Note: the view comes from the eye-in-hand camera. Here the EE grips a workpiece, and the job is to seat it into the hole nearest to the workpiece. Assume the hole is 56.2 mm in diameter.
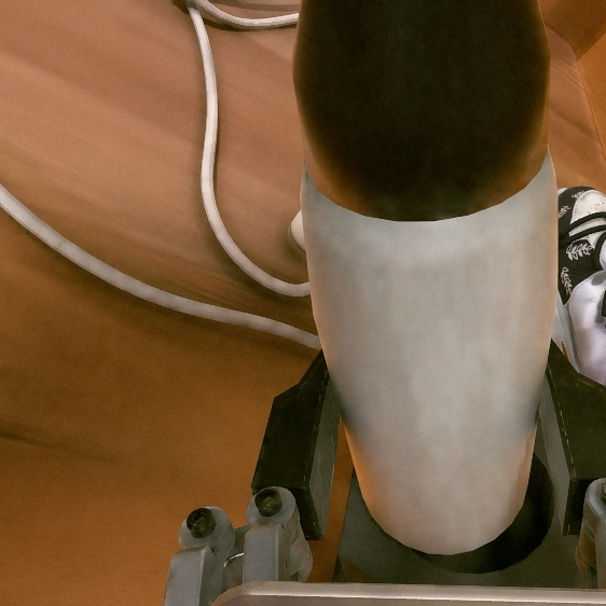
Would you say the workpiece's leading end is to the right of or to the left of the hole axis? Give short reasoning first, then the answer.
Leading end at (443, 476), hole at (469, 492)
Gap along the axis ≈ 8.5 mm
Pushed straight in, it lands at (443, 490)
Its miss has a component of 25.5 px left
Scale that way ≈ 2.94 px/mm
Offset = 25.5 / 2.94 = 8.7 mm
=> Left
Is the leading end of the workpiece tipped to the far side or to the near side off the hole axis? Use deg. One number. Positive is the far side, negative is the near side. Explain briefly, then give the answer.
If it were straight, the workpiece would be seen about 33° from end-on
It's seen about 27° from end-on
Its tail end leans 33 - 27 = 6° to the near side, so its leading end points to the far side
=> 6
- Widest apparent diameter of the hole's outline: 169 px
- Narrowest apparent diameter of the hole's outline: 148 px
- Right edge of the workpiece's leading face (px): (523, 476)
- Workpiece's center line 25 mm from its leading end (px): (440, 437)
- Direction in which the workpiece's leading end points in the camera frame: [0.09, 0.67, 0.73]
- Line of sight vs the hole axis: 32°
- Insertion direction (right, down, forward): [0.09, 0.74, 0.67]
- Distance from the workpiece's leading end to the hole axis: 8.7 mm
